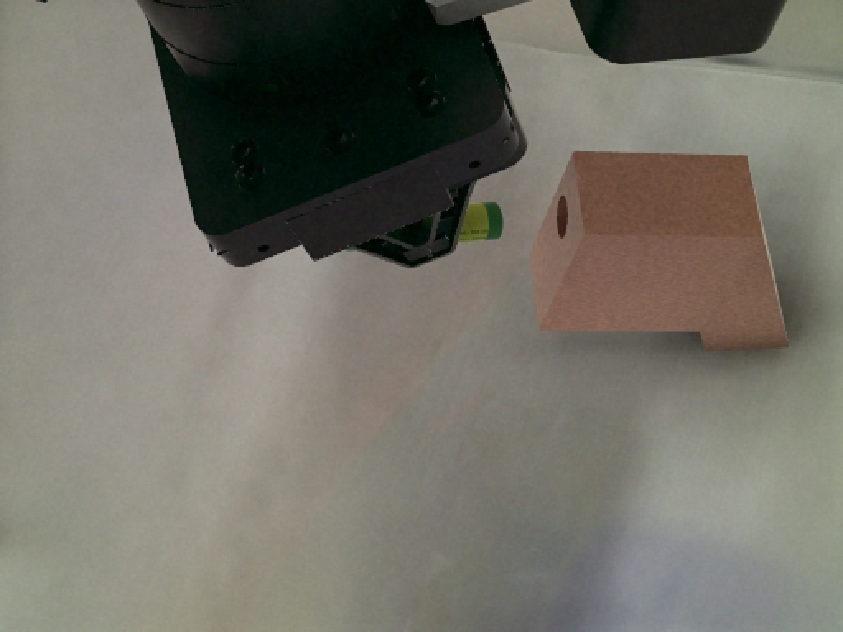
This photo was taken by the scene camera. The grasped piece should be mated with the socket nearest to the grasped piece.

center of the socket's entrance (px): (562, 216)
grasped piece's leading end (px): (500, 220)
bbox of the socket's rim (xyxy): [556, 195, 567, 238]
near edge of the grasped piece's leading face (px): (507, 220)
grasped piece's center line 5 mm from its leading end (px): (482, 221)
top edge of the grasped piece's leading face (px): (499, 201)
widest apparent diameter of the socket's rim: 43 px
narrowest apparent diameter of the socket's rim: 11 px
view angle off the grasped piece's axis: 67.5°
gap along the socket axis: 15.0 mm
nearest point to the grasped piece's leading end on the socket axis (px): (506, 215)
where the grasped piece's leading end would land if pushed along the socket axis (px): (554, 221)
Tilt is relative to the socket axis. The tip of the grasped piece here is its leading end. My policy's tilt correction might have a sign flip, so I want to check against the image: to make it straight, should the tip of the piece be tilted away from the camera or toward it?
The tip should be tilted toward the camera.
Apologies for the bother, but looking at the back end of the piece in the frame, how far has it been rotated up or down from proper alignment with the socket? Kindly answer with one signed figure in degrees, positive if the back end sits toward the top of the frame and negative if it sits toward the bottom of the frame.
-4.9°
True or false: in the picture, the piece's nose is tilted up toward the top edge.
True
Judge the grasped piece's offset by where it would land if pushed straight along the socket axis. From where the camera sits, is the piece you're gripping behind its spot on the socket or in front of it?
Behind
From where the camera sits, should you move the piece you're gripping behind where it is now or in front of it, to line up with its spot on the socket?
In front
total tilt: 11.0°
